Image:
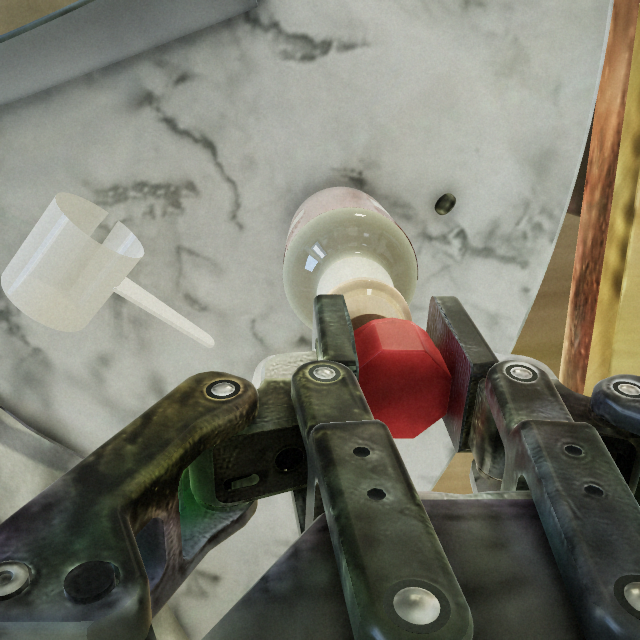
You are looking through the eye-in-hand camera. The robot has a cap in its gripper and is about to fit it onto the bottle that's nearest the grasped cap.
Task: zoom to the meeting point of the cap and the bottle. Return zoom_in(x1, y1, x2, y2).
zoom_in(260, 260, 440, 440)
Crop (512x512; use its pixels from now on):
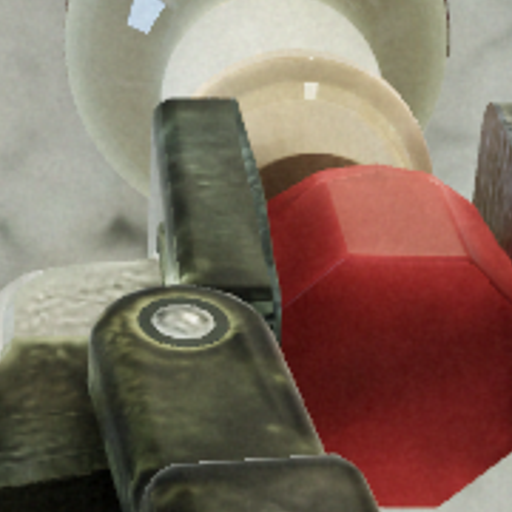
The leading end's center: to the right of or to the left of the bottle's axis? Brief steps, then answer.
Leading end at (362, 291), bottle at (312, 251)
Gap along the axis ≈ 5.7 mm
Pushed straight on, it lands at (354, 269)
Its miss has a component of 35.2 px right
Scale that way ≈ 11.61 px/mm
Offset = 35.2 / 11.61 = 3.0 mm
So: right
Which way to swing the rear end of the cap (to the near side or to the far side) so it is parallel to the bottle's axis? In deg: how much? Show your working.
Leading end at (362, 291)
10 mm back along its center line: (382, 354)
If it were straight, that would be at (376, 332)
The difference has a component of 23.8 px to the far side
At about 11.85 px/mm, that's 23.8 / 11.85 = 2.0 mm
Its rear end leans asin(2.0 / 10) = 12° that way, so its leading end points to the near side
So: near side, 12°
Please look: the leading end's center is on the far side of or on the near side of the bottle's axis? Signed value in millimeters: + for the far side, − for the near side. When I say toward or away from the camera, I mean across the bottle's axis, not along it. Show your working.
Leading end at (362, 291), bottle at (312, 251)
Gap along the axis ≈ 5.7 mm
Pushed straight on, it lands at (354, 269)
Its miss has a component of 29.3 px to the far side
Scale that way ≈ 10.97 px/mm
Offset = 29.3 / 10.97 = 2.7 mm
So: 2.7
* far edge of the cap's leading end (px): (396, 404)
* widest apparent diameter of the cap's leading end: 281 px
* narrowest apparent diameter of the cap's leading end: 242 px
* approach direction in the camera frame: [-0.02, -0.27, 0.96]
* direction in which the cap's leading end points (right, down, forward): [-0.07, -0.45, 0.89]
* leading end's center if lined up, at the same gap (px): (318, 272)
